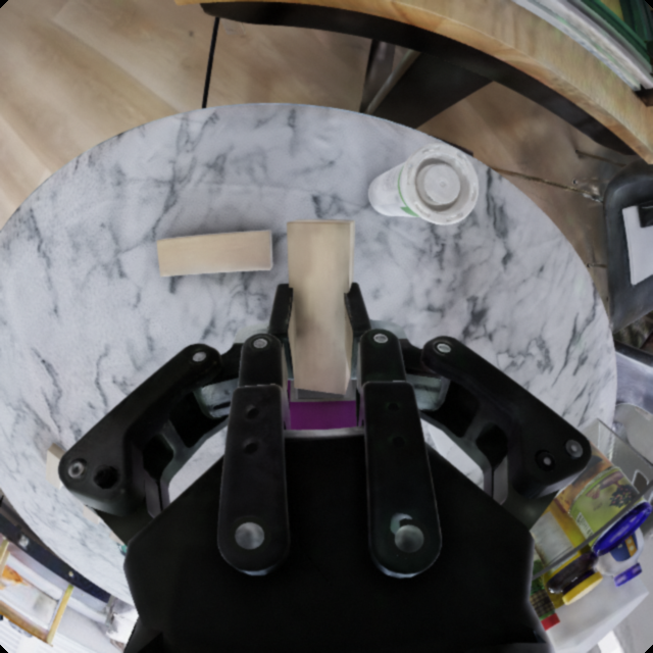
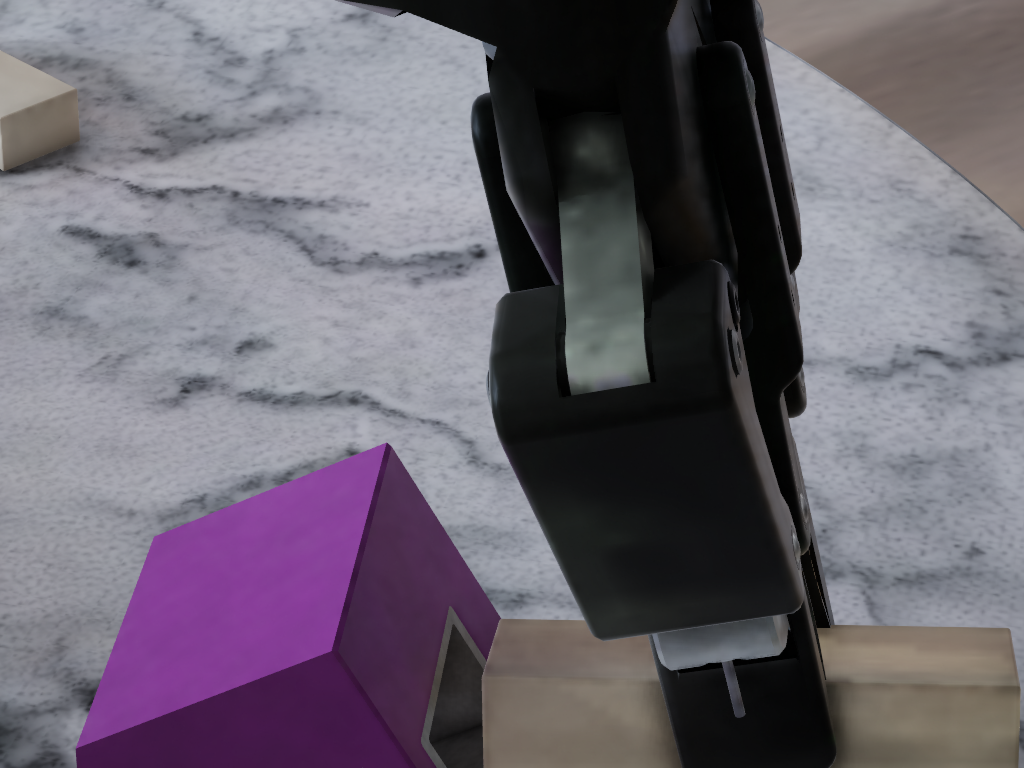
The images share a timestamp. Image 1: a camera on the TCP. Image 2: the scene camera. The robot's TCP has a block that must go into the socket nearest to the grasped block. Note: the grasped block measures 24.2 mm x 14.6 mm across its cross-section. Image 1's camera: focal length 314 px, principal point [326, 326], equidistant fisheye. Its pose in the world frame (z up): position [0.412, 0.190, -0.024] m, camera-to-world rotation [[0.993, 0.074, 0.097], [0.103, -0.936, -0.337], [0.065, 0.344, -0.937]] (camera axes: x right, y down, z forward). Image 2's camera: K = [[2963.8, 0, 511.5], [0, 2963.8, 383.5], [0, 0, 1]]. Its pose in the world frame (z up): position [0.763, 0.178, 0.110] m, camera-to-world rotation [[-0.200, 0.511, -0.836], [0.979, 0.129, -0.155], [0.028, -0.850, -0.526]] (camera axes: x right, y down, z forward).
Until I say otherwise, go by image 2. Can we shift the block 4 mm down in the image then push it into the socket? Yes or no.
No. Tilt the block's tail end 21° up in the image and 15° closer to the camera, pivoting on its leading end. Roll it 16° counterclockwise, as seen from its tail end. Then make that move, and slide it straight in.
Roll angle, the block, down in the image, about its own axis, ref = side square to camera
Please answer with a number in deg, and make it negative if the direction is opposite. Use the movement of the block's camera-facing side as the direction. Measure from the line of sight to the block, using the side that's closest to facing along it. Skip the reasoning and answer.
+21
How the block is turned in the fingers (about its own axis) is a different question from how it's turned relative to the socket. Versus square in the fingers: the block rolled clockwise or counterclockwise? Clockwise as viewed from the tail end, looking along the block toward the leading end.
Clockwise
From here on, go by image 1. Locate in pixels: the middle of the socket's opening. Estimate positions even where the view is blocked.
[323, 381]
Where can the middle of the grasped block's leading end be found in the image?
[322, 383]
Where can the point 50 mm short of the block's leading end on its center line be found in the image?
[322, 281]
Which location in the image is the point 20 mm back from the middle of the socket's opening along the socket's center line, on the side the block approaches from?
[325, 359]
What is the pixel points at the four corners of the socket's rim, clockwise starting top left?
[295, 366], [350, 365], [353, 397], [295, 398]
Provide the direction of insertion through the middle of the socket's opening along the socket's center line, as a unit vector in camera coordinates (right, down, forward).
[-0.04, 0.64, 0.77]
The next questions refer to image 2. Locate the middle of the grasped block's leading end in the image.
[491, 693]
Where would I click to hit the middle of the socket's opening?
[471, 726]
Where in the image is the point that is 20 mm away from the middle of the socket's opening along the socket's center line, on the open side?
[592, 682]
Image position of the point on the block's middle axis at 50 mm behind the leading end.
[837, 700]
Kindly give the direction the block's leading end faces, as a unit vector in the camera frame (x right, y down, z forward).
[-0.99, -0.01, 0.10]
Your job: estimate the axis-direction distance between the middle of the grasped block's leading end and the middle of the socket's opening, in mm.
5 mm
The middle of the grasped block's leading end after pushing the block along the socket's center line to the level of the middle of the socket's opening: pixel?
[460, 704]
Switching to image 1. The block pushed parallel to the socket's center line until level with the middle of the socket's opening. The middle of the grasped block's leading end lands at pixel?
[322, 388]
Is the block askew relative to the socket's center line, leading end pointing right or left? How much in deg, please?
Right, 3°
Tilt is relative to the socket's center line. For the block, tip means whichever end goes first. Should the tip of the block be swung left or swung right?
It should be swung left.
